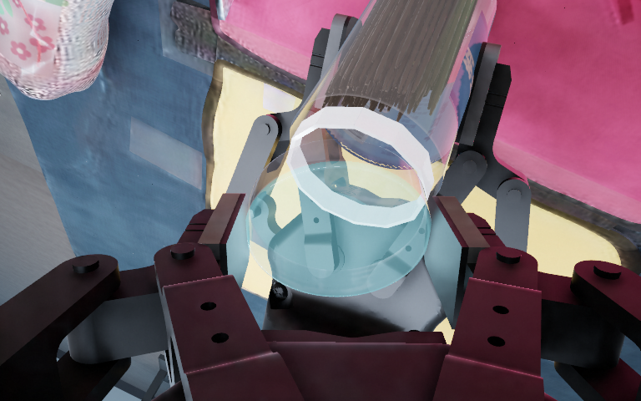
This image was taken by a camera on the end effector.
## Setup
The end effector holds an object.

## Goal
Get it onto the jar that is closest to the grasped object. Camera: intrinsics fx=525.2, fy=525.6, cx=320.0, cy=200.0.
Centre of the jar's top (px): (354, 180)
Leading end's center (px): (337, 211)
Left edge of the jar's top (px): (287, 149)
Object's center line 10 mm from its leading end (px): (337, 234)
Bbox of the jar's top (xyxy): [286, 124, 426, 227]
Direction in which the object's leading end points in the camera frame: [0.01, -0.65, 0.76]
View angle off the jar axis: 52°
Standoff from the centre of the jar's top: 14.0 mm
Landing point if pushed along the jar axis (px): (352, 179)
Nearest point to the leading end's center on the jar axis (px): (338, 212)
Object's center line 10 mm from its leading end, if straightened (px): (325, 236)
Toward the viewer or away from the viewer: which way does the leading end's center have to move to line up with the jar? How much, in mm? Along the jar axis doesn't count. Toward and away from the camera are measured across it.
Away, 0.3 mm
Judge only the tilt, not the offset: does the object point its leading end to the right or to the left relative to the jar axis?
Left
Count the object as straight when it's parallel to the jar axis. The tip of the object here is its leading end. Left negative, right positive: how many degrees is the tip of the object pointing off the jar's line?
-18°
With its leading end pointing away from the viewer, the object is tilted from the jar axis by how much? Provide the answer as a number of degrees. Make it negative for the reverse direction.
+17
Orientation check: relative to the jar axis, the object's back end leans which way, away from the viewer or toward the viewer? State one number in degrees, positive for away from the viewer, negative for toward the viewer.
-17
